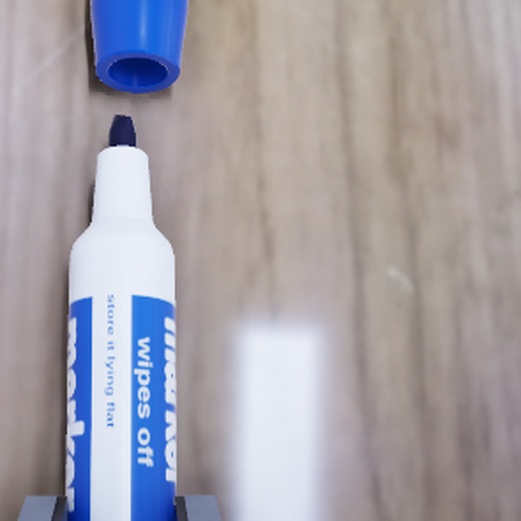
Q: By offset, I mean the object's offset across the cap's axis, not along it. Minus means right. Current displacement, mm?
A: 3.0 mm
